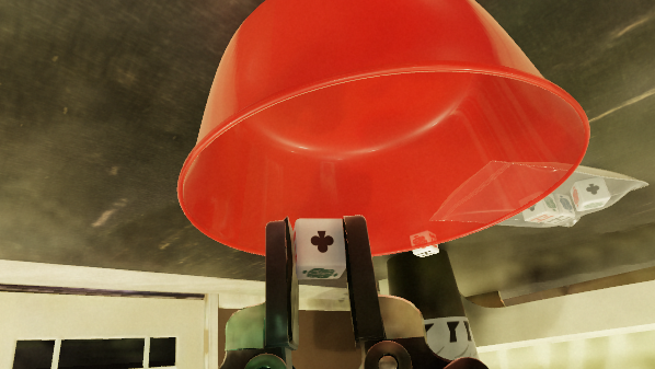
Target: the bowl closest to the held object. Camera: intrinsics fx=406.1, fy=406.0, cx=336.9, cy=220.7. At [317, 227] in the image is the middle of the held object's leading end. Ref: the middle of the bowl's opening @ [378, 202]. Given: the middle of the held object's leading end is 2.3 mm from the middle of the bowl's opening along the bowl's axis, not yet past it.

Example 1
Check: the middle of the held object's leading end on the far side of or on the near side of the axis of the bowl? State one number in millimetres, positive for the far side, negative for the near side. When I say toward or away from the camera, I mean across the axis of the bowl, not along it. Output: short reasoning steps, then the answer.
Leading end at [317, 227], bowl at [378, 202]
Gap along the axis ≈ 2.3 mm
Pushed straight in, it lands at [316, 220]
Its miss has a component of 9.9 px to the far side
Scale that way ≈ 1.16 px/mm
Offset = 9.9 / 1.16 = 8.5 mm
Answer: 8.5
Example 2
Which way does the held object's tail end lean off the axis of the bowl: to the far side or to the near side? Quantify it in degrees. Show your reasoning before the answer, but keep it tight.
If it were straight, the held object would be seen about 69° from end-on
It's seen about 68° from end-on
Its tail end leans 69 - 68 = 1° to the near side, so its leading end points to the far side
Answer: 1 degree to the near side
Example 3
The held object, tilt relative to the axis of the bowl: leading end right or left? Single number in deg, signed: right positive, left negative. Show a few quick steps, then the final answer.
Leading end at [317, 227]
10 mm back along its center line: [319, 255]
If it were straight, that would be at [320, 255]
The difference has a component of 0.9 px left
At about 3.08 px/mm, that's 0.9 / 3.08 = 0.3 mm
Its tail end leans asin(0.3 / 10) = 2° that way, so its leading end points right
Answer: 2
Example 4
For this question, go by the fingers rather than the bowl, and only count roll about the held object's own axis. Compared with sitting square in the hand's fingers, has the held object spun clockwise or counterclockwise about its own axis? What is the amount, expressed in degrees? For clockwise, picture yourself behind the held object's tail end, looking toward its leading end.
11 degrees clockwise
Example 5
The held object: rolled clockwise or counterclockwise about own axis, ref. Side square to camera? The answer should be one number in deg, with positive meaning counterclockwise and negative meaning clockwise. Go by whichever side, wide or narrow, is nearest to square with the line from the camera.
-9
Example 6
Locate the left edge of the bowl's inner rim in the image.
[195, 226]
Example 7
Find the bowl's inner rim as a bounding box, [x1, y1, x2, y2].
[182, 70, 583, 257]
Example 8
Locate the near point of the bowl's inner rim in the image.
[386, 74]
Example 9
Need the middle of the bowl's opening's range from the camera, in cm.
12.9 cm
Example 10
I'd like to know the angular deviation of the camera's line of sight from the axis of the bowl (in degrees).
67
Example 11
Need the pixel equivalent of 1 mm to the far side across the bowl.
1.3
